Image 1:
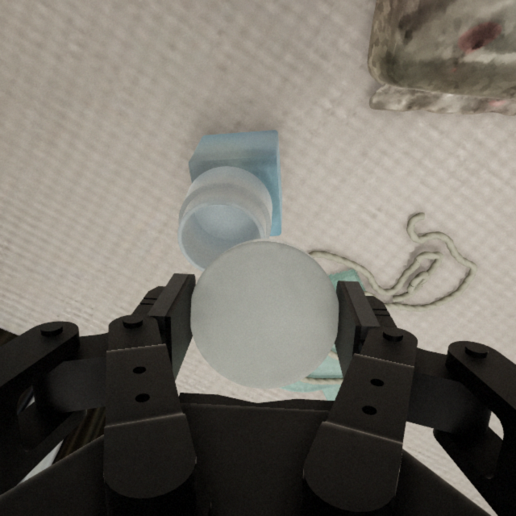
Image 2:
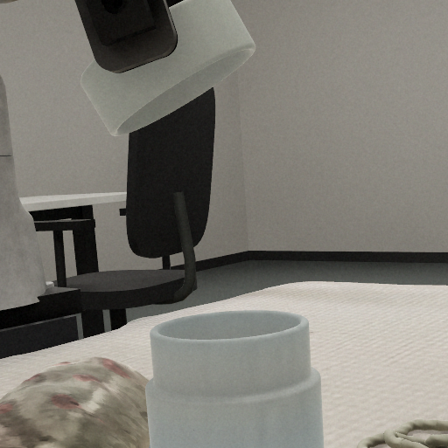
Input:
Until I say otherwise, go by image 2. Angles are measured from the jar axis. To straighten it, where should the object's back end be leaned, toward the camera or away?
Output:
It should be leaned toward the camera.
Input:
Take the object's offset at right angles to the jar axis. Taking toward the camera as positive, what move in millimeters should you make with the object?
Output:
26.1 mm
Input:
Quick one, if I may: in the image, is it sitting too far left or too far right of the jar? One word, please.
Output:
left
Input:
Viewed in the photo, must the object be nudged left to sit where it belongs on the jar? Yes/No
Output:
No
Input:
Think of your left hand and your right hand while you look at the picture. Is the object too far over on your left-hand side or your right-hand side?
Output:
It's too far over on the left-hand side.
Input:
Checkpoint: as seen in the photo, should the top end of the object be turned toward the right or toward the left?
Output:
right
